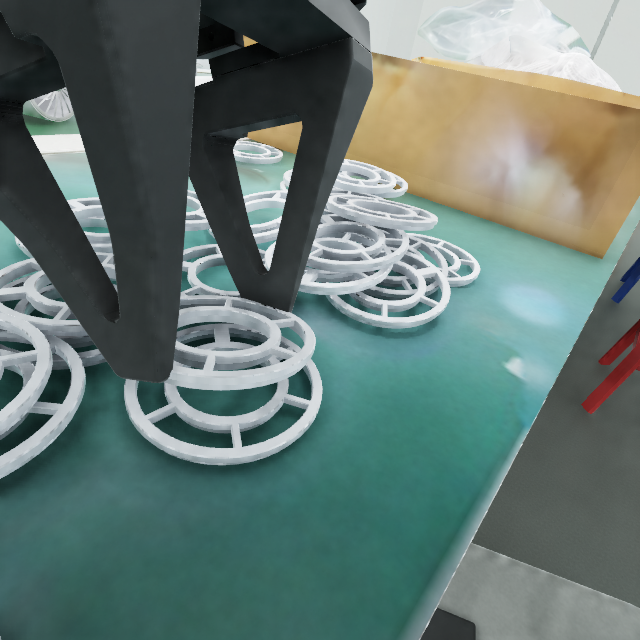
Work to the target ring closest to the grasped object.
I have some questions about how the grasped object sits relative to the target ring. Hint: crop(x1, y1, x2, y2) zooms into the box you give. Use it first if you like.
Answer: crop(10, 160, 370, 520)
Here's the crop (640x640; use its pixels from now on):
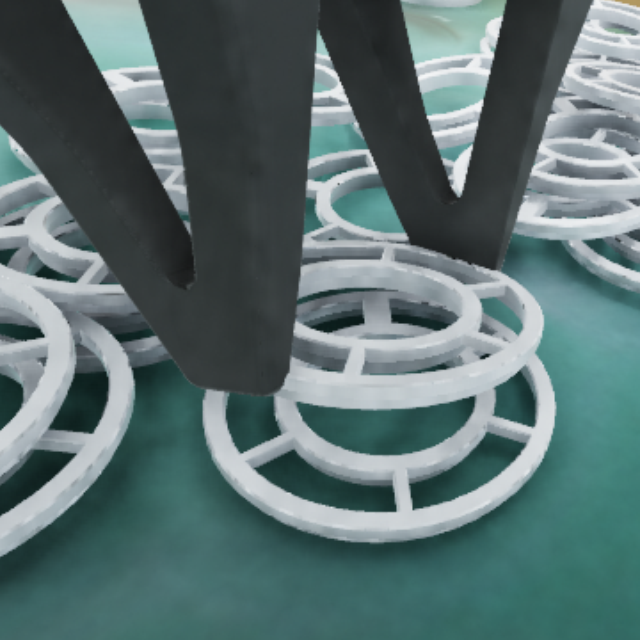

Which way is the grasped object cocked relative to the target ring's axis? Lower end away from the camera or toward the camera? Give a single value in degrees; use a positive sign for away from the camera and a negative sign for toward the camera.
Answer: -12

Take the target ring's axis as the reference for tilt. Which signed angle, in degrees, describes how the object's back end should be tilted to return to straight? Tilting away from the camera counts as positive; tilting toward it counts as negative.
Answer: -12°

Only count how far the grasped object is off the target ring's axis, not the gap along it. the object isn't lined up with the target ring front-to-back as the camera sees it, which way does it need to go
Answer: forward, toward the camera

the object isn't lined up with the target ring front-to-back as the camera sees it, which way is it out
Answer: back, away from the camera

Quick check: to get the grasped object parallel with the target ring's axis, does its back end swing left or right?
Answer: Left

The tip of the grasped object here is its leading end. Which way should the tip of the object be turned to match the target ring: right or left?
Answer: Right
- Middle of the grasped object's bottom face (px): (372, 324)
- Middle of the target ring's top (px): (388, 387)
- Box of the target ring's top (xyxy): [205, 289, 556, 528]
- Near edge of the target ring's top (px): (385, 530)
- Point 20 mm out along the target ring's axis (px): (393, 281)
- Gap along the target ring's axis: 7.5 mm
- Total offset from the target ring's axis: 6.8 mm
